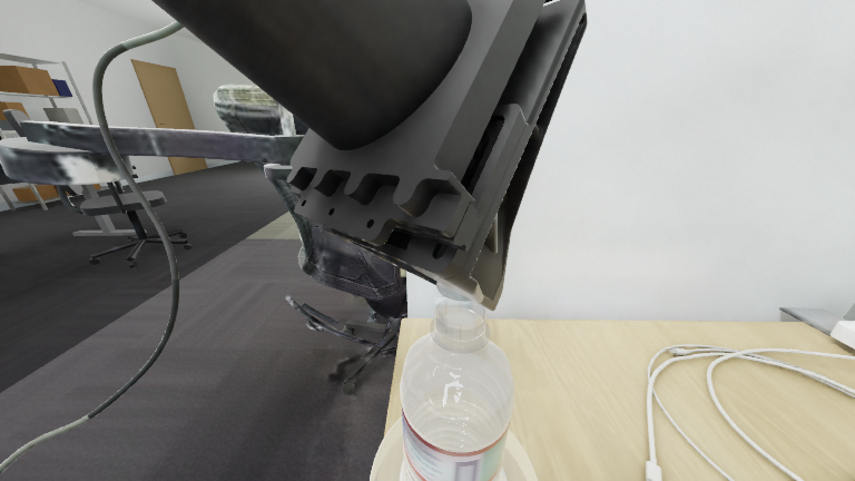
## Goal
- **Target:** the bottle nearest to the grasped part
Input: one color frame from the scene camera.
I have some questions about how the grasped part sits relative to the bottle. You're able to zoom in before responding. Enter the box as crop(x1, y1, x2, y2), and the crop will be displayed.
crop(400, 250, 520, 370)
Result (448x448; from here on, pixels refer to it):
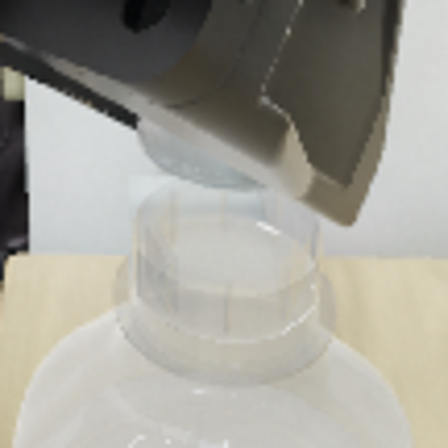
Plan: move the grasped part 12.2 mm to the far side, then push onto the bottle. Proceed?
No. That move goes the wrong way. Tilt the grasped part's upper end 3 degrees right and 3 degrees to the near side, pivoting on its leading end. Shift the grasped part 12.2 mm to the near side. Then push it straight on.
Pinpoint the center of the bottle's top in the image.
x=228, y=226
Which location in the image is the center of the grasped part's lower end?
x=239, y=134
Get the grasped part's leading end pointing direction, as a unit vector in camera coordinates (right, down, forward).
[0.04, 0.94, 0.35]
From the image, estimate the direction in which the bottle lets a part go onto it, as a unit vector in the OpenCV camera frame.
[0.00, 0.91, 0.40]
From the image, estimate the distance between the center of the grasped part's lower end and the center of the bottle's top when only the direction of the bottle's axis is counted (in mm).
6.5 mm
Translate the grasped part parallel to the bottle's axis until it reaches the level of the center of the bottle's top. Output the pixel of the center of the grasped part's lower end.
x=237, y=173
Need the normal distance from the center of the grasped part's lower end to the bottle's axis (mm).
12.2 mm
